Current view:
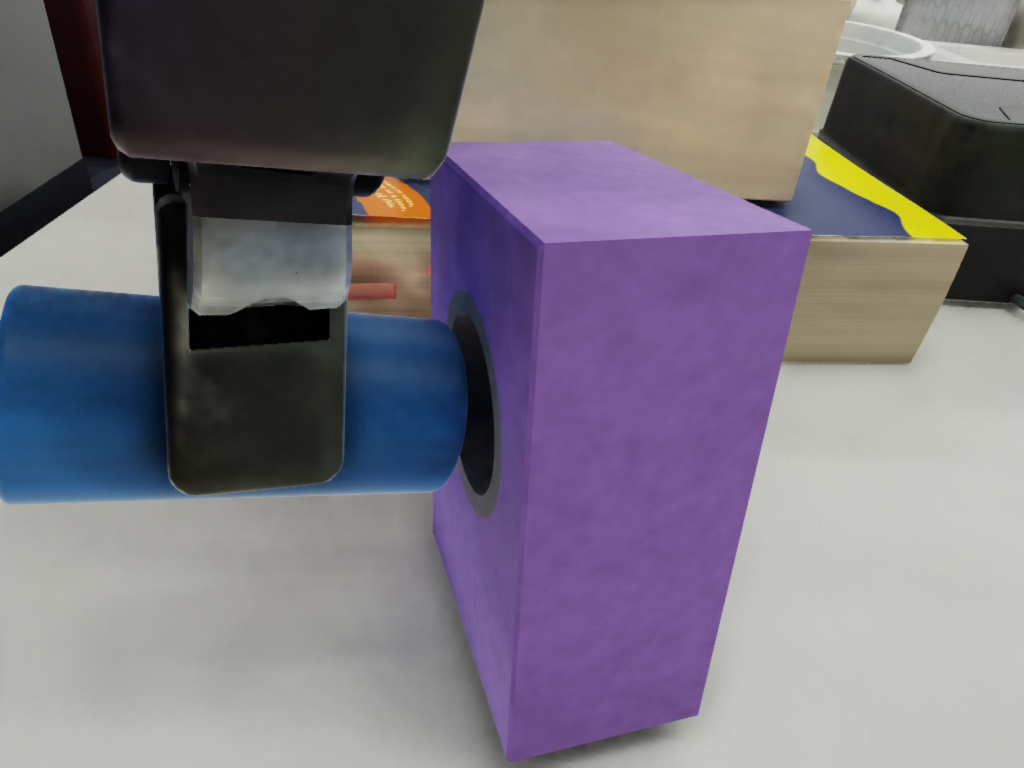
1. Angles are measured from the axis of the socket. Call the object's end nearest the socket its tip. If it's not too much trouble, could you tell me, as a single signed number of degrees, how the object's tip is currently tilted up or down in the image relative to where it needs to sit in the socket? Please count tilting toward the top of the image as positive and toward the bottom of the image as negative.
-7°

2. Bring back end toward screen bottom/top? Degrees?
Toward screen bottom, 7°

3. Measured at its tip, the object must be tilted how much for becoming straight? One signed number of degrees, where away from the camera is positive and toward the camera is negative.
-11°

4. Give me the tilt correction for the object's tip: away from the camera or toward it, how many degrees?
Toward the camera, 11°

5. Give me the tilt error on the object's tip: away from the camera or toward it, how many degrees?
Away from the camera, 11°
